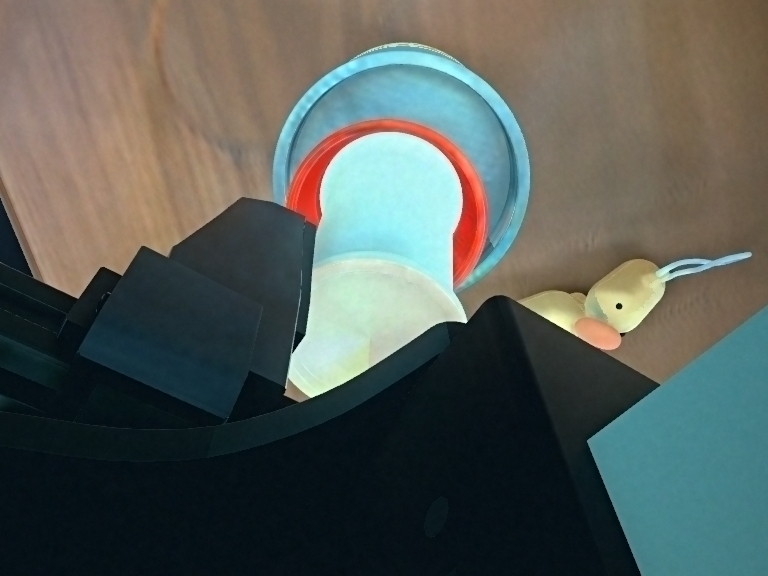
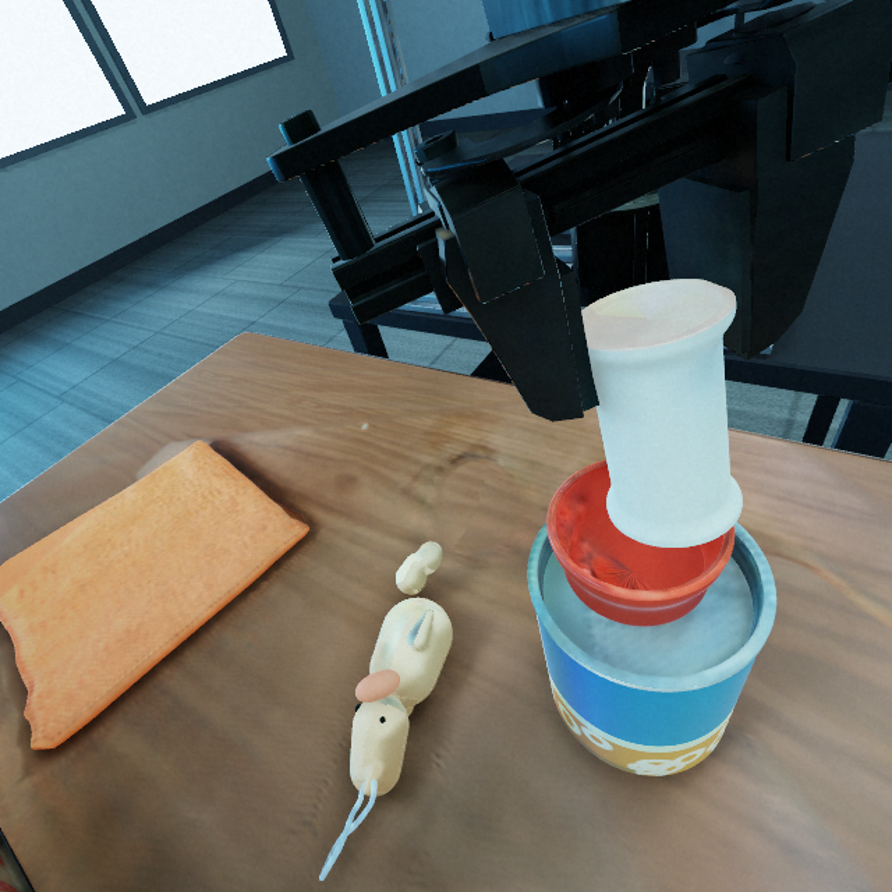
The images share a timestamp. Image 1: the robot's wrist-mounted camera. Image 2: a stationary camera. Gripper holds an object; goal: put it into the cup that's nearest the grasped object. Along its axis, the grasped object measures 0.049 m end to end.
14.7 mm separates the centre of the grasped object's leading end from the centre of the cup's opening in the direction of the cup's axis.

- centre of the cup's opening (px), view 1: [386, 224]
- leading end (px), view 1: [391, 198]
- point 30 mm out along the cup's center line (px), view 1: [381, 268]
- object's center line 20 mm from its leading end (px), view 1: [384, 246]
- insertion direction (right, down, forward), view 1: [0.04, -0.37, 0.93]
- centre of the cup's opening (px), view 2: [635, 518]
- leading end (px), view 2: [671, 503]
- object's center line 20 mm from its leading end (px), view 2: [662, 435]
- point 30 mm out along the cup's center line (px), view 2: [638, 438]
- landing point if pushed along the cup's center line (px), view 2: [667, 539]
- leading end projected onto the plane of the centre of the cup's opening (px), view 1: [392, 182]

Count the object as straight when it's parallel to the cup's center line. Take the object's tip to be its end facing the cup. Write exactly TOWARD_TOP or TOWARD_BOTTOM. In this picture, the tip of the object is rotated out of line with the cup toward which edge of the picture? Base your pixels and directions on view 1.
TOWARD_TOP

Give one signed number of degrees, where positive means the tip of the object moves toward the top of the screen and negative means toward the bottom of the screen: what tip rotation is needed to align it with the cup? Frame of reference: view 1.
-11

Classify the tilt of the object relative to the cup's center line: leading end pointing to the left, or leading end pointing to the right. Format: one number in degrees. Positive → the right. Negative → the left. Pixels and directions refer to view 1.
2

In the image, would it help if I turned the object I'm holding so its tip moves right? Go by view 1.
No

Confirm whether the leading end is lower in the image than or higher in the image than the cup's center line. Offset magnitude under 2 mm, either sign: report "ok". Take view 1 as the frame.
higher
